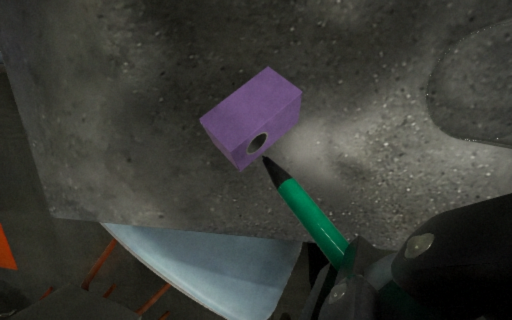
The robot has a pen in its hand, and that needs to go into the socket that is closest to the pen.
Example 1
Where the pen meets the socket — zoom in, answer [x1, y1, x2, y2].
[210, 110, 310, 210]
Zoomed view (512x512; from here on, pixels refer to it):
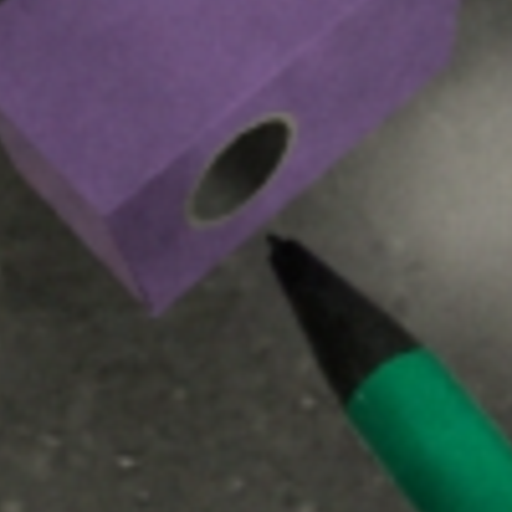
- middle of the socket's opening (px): [241, 171]
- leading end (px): [270, 236]
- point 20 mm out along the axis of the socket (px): [366, 290]
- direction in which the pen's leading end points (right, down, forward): [-0.47, -0.63, 0.62]
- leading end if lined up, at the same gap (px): [289, 217]
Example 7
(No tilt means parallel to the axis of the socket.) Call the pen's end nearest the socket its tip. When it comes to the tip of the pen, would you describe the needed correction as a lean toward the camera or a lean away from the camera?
Toward
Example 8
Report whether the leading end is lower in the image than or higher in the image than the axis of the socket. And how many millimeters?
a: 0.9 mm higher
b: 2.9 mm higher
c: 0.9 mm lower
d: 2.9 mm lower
d
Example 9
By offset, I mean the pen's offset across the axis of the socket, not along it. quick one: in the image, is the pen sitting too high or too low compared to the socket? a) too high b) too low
b
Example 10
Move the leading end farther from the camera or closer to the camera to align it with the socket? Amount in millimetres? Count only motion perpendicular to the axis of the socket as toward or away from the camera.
farther, 0.3 mm
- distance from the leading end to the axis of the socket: 2.9 mm
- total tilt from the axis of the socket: 19°
